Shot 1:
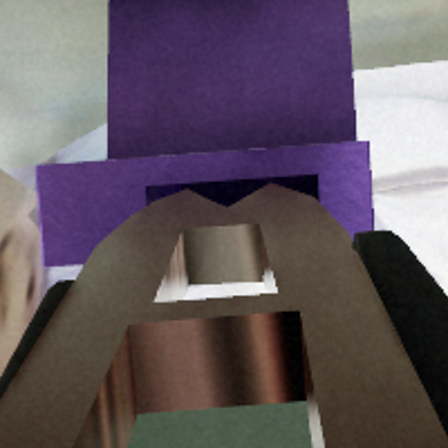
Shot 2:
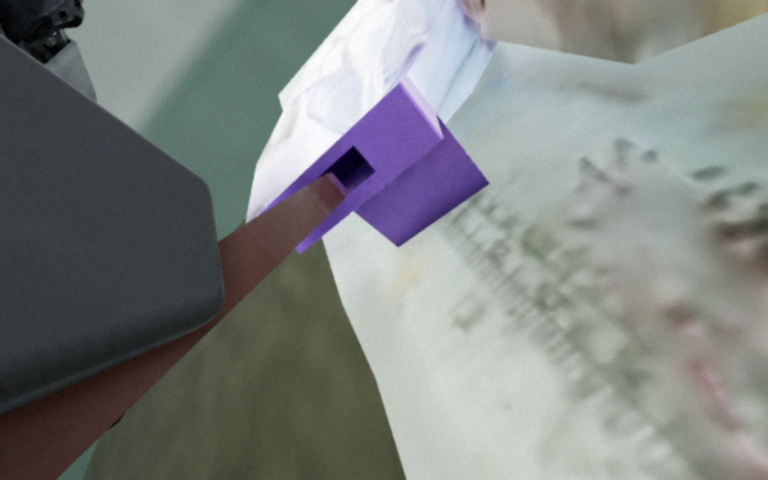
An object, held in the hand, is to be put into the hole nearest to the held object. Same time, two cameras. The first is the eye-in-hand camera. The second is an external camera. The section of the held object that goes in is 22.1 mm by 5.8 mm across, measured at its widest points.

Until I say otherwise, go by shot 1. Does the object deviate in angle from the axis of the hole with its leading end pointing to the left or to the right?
Left
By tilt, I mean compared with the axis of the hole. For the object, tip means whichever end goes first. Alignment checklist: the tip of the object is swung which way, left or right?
left
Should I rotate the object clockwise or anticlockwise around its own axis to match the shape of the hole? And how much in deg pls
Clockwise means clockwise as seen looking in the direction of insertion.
0 deg
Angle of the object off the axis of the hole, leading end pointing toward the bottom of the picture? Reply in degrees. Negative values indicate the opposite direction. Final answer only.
-6
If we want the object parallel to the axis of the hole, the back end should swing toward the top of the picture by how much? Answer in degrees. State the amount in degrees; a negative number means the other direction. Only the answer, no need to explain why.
6
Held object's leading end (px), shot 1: (229, 207)
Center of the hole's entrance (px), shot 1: (231, 207)
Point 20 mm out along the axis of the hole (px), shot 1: (214, 214)
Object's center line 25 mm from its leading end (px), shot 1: (226, 240)
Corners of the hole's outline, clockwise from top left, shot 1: (145, 185), (317, 174), (321, 229), (148, 239)
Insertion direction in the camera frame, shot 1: [0.18, -0.06, 0.98]
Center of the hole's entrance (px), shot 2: (328, 190)
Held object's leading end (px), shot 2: (324, 196)
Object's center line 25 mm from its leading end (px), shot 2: (266, 243)
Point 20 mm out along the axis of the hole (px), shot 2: (302, 226)
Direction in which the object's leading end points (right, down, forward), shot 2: [0.23, -0.43, 0.87]
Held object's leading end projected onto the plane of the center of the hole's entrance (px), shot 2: (328, 191)
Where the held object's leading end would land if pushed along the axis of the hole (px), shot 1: (232, 206)
